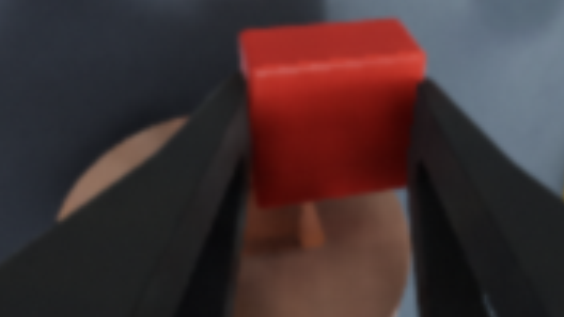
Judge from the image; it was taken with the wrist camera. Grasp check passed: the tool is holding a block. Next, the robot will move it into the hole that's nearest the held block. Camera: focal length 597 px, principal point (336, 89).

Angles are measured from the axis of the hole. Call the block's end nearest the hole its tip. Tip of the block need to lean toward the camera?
No
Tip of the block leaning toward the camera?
Yes
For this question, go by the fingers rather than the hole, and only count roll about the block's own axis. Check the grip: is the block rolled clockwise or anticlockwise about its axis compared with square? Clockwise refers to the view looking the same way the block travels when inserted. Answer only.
Anticlockwise
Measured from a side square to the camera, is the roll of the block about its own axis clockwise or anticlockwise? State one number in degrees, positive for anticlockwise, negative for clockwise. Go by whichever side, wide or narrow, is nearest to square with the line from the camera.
15
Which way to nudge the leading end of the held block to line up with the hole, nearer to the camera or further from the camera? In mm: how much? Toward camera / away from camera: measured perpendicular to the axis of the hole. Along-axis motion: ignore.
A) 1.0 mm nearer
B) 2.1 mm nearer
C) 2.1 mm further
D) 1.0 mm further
B
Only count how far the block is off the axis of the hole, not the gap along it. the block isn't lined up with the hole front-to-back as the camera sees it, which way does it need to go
forward, toward the camera
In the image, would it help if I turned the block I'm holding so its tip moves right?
No
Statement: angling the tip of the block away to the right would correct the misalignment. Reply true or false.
false
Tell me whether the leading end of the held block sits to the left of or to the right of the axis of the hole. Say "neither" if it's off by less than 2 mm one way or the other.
Right
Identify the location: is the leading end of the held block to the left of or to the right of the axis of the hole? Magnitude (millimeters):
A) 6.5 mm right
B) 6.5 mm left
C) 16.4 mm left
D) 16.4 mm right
D
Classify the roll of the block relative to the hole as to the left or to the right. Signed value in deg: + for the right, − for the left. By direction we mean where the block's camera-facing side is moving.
-2
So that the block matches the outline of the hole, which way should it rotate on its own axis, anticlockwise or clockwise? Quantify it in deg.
2° anticlockwise
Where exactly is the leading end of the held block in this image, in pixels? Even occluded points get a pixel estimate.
(326, 175)
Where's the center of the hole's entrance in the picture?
(240, 222)
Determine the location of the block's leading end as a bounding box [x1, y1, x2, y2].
[246, 143, 411, 213]
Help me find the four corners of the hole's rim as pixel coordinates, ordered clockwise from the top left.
(156, 199), (305, 182), (326, 244), (161, 270)
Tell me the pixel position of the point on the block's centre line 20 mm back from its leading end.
(329, 90)
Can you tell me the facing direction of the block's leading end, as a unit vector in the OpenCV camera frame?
[-0.03, 0.85, 0.53]
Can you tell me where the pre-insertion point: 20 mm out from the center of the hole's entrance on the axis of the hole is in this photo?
(243, 153)
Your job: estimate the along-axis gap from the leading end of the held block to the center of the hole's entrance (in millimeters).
14.1
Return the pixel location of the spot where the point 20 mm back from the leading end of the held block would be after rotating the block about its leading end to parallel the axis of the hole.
(340, 97)
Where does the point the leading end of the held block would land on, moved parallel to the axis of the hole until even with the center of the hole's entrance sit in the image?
(318, 221)
